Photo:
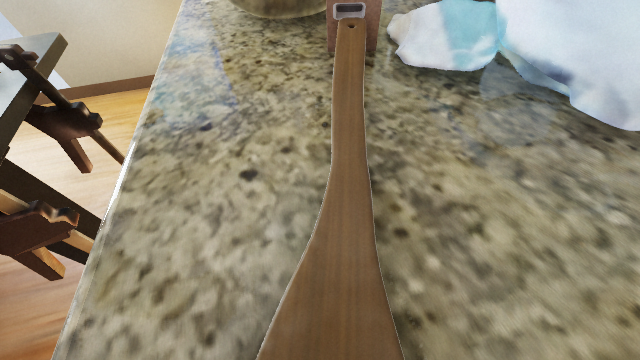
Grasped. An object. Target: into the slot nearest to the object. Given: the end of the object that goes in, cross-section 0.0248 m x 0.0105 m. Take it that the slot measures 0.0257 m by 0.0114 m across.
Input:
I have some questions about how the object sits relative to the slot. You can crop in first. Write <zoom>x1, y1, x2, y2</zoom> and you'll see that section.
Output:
<zoom>300, 0, 410, 110</zoom>
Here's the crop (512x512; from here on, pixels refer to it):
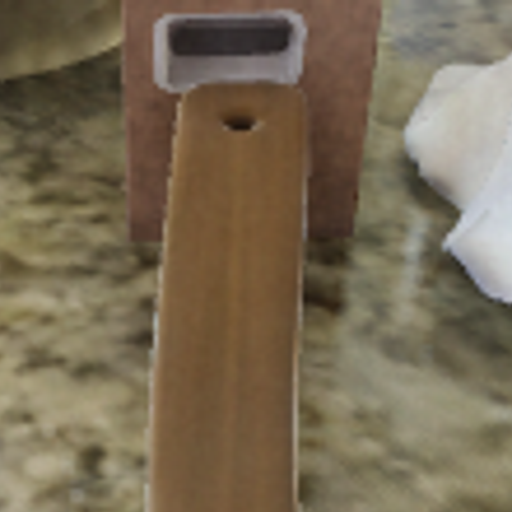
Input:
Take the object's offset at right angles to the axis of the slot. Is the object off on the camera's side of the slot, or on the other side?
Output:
the other side
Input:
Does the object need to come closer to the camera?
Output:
Yes.
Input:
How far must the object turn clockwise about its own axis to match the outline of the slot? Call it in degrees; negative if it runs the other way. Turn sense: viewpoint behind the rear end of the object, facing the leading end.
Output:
-1
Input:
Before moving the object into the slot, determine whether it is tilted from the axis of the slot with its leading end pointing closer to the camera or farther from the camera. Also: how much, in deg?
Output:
4° closer
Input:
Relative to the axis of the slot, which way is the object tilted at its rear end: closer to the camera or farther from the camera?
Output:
farther
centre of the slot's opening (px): (228,52)
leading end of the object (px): (242,104)
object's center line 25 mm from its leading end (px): (240,166)
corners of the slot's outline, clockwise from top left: (162,20), (297,15), (291,84), (162,88)
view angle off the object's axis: 22°
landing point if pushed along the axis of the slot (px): (242,93)
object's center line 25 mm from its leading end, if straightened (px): (241,155)
